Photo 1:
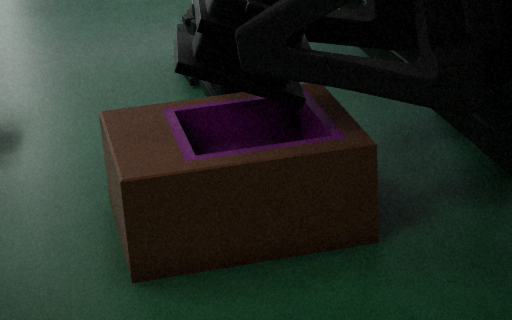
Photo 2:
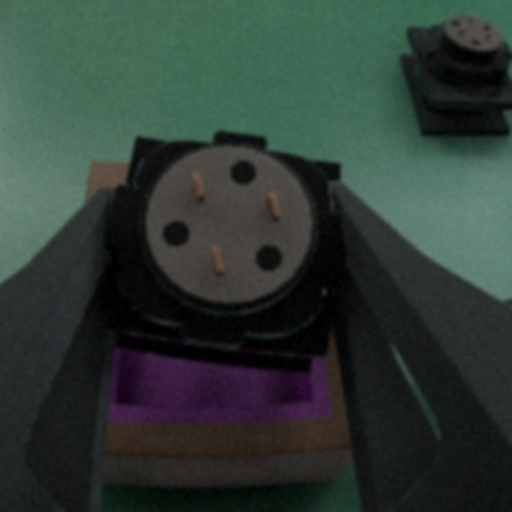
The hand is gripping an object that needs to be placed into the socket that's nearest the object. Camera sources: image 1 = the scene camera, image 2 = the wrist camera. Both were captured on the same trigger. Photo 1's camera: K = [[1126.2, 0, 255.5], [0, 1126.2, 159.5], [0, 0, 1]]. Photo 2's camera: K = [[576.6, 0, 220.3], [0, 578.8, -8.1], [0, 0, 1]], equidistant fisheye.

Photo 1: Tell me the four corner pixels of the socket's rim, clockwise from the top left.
[173, 111], [298, 94], [332, 135], [195, 155]
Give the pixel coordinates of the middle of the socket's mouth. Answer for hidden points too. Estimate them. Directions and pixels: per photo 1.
[250, 122]
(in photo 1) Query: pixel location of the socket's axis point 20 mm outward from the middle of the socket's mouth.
[246, 68]
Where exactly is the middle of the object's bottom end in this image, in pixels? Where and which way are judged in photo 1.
[235, 73]
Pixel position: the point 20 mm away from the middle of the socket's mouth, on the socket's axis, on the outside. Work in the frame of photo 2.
[210, 271]
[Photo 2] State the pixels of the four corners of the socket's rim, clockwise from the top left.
[121, 234], [290, 234], [313, 401], [106, 404]
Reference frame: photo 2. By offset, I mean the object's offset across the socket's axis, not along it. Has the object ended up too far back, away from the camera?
Yes
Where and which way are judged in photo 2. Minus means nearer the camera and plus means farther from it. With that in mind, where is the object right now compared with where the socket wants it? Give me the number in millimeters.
+3.7 mm
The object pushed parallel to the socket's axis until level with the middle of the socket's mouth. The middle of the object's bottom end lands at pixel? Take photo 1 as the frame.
[238, 121]
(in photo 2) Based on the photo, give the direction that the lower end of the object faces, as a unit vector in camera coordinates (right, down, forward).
[-0.03, 0.61, 0.79]
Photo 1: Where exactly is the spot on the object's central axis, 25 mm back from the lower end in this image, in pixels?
[257, 4]
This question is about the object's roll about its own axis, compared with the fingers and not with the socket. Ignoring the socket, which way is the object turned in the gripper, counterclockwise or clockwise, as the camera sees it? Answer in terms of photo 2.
It's turned clockwise in the gripper.
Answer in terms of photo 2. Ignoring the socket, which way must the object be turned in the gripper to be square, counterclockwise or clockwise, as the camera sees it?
It must be turned counterclockwise in the gripper.
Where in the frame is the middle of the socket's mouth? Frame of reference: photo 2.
[208, 314]
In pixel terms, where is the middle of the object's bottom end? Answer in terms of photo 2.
[222, 263]
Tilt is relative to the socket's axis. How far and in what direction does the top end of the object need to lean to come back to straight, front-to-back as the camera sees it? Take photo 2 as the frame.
22° away from the camera
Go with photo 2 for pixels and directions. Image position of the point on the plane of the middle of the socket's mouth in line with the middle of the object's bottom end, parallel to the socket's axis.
[219, 302]
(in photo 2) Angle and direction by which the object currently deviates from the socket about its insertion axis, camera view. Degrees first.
9° clockwise
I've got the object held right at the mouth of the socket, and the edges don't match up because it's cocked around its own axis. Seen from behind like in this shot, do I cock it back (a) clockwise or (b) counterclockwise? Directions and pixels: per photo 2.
b
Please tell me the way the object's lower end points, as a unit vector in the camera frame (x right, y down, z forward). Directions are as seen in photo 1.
[-0.31, 0.90, 0.32]
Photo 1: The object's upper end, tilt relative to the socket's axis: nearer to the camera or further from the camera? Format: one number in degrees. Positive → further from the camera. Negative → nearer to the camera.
3
